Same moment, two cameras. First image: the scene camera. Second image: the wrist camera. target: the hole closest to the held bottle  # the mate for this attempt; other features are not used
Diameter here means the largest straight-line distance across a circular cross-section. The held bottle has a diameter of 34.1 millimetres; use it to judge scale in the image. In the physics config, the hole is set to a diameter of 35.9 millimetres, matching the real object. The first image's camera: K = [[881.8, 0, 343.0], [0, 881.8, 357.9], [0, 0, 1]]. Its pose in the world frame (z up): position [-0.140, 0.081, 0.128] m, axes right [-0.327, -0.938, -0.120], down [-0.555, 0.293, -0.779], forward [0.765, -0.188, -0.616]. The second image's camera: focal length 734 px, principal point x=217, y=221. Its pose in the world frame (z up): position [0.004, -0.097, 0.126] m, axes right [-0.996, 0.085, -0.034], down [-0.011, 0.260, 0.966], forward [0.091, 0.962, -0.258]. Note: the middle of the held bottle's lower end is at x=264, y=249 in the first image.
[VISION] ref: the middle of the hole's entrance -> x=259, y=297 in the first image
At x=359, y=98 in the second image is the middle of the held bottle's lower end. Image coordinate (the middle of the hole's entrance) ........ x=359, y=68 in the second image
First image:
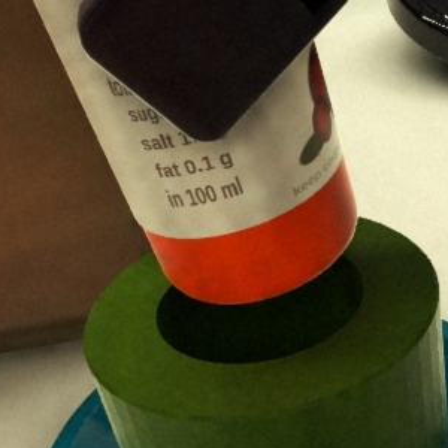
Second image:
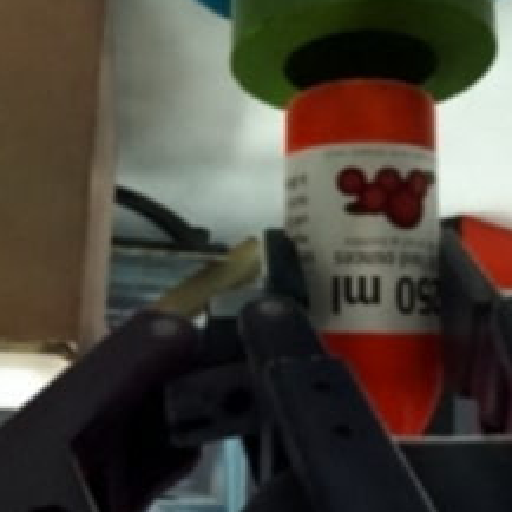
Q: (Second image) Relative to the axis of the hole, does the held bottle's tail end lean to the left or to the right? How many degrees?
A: 0°

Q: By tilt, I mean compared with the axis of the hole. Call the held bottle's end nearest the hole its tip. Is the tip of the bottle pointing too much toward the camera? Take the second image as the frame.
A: Yes

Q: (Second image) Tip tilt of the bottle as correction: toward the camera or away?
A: As correction, the tip should be tilted 7° away from the camera.

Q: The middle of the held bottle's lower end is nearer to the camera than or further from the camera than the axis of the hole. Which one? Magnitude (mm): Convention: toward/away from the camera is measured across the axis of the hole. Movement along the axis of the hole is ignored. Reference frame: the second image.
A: nearer, 2 mm

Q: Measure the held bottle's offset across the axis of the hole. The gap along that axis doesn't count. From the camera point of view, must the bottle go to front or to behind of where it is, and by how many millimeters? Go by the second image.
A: To behind, 2 mm
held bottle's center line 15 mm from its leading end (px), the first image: x=235, y=171
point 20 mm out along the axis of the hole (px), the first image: x=237, y=193
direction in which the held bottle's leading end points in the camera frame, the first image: [0.24, 0.73, 0.64]
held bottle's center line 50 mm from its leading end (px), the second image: x=361, y=317
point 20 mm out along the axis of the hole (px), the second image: x=360, y=148
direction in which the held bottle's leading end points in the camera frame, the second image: [0.02, -0.99, 0.13]
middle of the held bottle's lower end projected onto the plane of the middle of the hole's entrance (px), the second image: x=358, y=63
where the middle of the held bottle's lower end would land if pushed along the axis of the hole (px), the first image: x=272, y=292
